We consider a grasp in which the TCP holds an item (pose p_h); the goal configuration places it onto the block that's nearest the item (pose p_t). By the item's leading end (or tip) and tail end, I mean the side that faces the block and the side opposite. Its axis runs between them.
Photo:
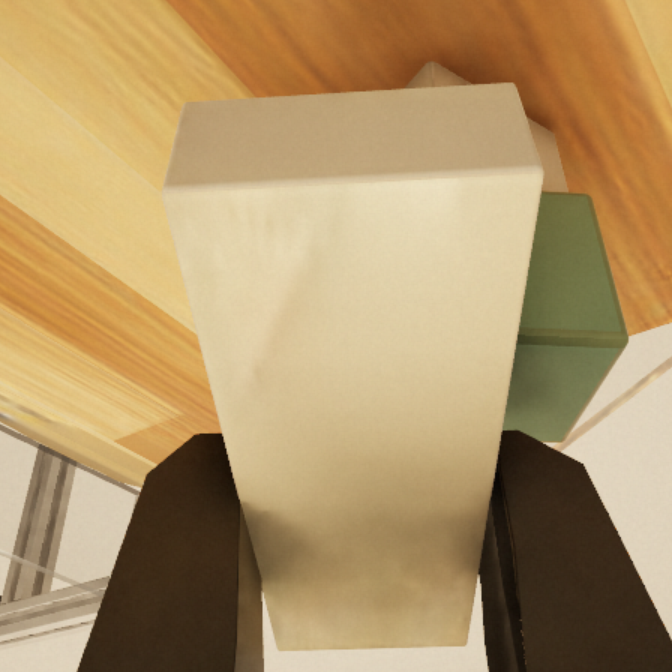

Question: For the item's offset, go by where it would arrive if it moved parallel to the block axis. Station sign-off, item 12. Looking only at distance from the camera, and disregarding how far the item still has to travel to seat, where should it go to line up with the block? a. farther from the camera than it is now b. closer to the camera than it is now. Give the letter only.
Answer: a

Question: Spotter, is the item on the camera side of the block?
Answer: Yes

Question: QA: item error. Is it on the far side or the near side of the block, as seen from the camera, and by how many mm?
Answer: Near side, 16 mm

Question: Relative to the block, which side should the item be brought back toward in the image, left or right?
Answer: Right

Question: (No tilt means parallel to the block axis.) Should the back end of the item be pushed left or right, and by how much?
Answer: Left, 2°

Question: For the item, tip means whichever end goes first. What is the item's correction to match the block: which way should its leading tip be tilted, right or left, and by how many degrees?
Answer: Right, 2 degrees

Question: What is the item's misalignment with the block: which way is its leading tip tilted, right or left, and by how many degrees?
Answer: Left, 2 degrees

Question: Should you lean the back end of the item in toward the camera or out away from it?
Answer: away

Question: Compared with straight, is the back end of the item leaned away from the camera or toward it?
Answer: Toward the camera

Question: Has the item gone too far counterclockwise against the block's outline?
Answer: Yes

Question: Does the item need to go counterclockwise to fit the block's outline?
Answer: No
